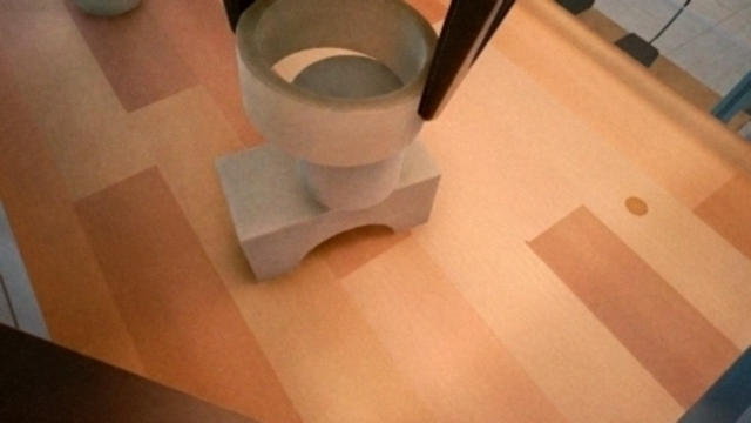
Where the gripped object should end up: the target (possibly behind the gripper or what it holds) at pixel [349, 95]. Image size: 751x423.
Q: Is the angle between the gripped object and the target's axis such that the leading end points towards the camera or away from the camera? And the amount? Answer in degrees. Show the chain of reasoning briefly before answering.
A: If it were straight, the gripped object would be seen about 45° from end-on
It's seen about 48° from end-on
Its top leans 48 - 45 = 3° away from the camera, so its leading end points towards the camera
Answer: Towards, 3°
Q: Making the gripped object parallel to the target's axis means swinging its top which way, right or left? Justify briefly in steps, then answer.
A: Leading end at (336, 96)
10 mm back along its center line: (340, 59)
If it were straight, that would be at (335, 60)
The difference has a component of 5.2 px right
At about 4.94 px/mm, that's 5.2 / 4.94 = 1.1 mm
Its top leans asin(1.1 / 10) = 6° that way, so its leading end points left
Answer: Left
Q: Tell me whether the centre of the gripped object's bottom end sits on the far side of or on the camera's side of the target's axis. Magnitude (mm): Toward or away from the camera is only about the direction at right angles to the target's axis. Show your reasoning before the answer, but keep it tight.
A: Leading end at (336, 96), target at (349, 95)
Gap along the axis ≈ 3.4 mm
Pushed straight on, it lands at (337, 107)
Its miss has a component of 11.4 px towards the camera
Scale that way ≈ 3.19 px/mm
Offset = 11.4 / 3.19 = 3.6 mm
Answer: Camera's side, 3.6 mm
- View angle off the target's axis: 45°
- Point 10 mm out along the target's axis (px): (348, 61)
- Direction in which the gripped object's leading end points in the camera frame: [-0.15, 0.54, 0.83]
